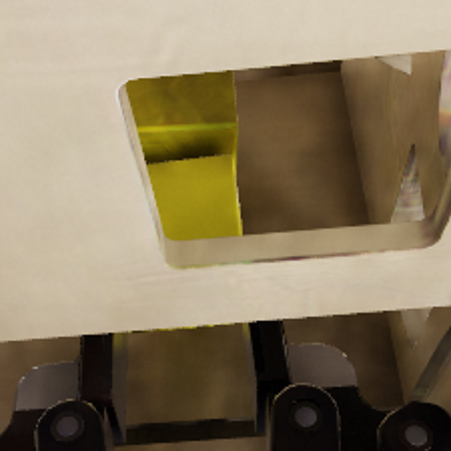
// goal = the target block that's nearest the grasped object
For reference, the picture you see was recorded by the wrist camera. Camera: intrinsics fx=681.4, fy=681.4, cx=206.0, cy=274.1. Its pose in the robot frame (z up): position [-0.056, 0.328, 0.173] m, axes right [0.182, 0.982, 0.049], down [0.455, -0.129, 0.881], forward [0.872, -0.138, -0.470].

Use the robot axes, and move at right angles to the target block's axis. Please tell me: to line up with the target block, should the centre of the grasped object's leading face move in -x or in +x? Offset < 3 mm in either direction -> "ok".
-x

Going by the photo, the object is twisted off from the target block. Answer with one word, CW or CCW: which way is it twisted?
CCW

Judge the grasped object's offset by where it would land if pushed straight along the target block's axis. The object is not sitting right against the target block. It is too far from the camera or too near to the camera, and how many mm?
Too far from the camera, by 4 mm.

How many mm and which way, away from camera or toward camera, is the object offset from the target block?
4 mm away from the camera.

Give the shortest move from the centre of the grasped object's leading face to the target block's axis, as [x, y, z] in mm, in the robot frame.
[-3.9, 1.0, 0.0]

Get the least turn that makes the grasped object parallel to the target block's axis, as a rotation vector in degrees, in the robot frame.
[1, 0, 0]

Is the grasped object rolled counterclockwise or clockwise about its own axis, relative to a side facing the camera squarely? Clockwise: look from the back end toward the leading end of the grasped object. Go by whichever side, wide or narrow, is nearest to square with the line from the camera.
Counterclockwise

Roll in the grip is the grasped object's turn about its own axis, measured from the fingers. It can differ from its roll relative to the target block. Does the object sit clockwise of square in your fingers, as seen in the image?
No

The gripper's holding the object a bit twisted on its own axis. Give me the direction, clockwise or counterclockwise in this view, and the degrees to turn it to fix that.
Clockwise, 5.7°

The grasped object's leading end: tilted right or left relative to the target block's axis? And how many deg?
Left, 0.6°

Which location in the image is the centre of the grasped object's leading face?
(176, 197)

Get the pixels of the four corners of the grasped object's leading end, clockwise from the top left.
(101, 168), (232, 152), (241, 223), (129, 236)

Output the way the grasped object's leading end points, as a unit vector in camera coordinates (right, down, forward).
[-0.06, -0.88, 0.48]

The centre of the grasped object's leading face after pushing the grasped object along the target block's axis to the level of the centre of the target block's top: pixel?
(175, 178)

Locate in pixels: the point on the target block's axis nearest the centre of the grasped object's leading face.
(176, 188)

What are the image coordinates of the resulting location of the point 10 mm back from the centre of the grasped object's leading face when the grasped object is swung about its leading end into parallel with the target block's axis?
(177, 233)

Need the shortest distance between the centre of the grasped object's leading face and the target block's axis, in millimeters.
4 mm
